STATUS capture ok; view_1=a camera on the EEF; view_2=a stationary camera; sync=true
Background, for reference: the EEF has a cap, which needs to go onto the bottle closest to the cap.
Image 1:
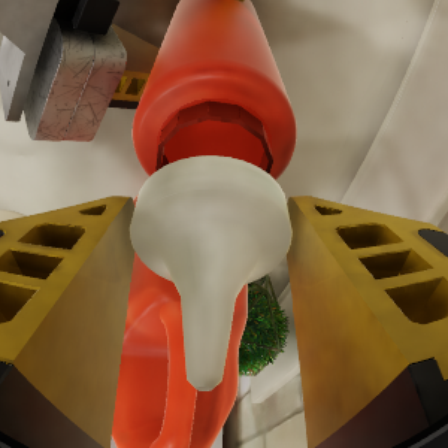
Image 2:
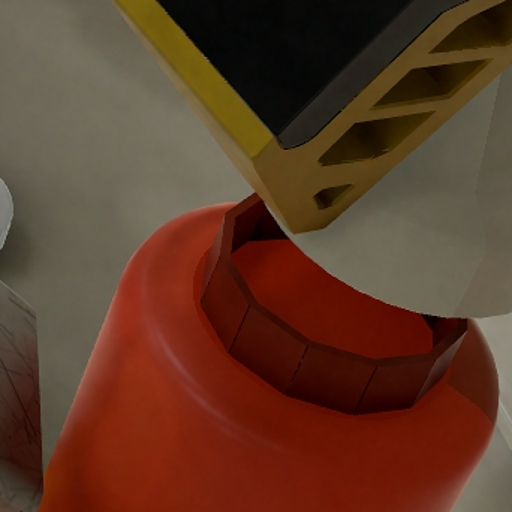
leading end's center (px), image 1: (211, 212)
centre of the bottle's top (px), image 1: (214, 166)
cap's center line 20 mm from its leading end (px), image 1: (209, 271)
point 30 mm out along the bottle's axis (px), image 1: (213, 245)
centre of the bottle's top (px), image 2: (346, 270)
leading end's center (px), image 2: (404, 209)
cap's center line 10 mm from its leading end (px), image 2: (433, 148)
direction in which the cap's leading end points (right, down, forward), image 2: [-0.31, 0.76, 0.57]
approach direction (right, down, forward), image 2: [-0.33, 0.75, 0.57]
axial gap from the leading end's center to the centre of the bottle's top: 15 mm
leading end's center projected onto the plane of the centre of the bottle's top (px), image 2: (363, 294)
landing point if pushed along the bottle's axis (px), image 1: (212, 178)

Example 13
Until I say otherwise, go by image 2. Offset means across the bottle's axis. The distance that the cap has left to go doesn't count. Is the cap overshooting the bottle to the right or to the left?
right

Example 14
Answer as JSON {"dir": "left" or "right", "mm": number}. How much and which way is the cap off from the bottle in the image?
{"dir": "right", "mm": 3}

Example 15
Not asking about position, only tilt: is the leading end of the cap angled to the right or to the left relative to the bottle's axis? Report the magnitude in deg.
1 degree right

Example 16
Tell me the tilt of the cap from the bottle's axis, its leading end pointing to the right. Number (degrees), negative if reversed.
1

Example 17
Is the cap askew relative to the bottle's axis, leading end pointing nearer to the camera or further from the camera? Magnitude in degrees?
0 degrees

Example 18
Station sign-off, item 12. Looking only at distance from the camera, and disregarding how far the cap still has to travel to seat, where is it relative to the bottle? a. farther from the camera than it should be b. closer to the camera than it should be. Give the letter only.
b
